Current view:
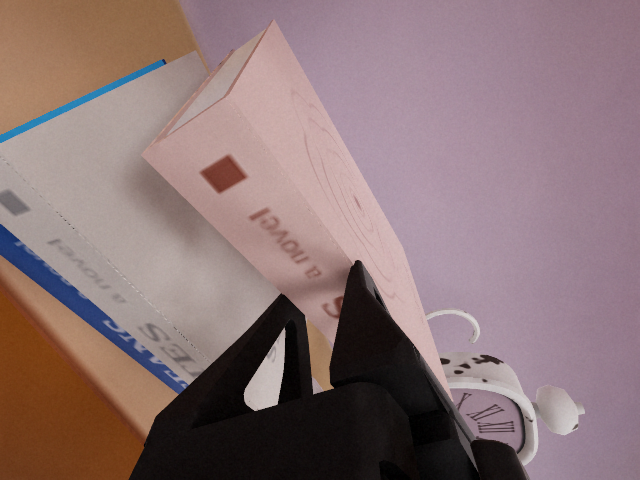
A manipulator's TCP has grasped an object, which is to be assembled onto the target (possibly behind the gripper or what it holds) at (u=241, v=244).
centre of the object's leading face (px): (319, 236)
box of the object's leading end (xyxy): [140, 50, 404, 414]
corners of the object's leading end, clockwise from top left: (231, 50), (371, 260), (404, 414), (140, 155)
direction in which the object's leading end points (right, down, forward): [-0.86, 0.40, 0.31]
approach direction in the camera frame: [-0.93, 0.21, 0.31]
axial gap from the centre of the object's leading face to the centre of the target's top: 55.0 mm
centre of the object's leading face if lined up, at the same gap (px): (312, 228)
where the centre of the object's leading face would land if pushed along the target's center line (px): (252, 252)

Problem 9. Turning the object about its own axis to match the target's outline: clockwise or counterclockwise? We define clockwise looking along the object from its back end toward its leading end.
clockwise

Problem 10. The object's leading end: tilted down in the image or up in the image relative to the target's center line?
down

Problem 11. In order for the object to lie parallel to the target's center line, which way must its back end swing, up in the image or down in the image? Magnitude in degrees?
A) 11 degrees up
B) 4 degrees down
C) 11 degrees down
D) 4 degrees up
C

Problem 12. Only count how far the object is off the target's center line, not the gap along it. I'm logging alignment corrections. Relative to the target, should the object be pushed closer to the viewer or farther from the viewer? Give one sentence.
It should be pushed closer to the viewer.

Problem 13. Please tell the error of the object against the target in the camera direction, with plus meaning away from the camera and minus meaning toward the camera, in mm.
+11.9 mm

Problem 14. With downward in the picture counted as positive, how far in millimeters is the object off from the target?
+7.1 mm
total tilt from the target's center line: 11 degrees
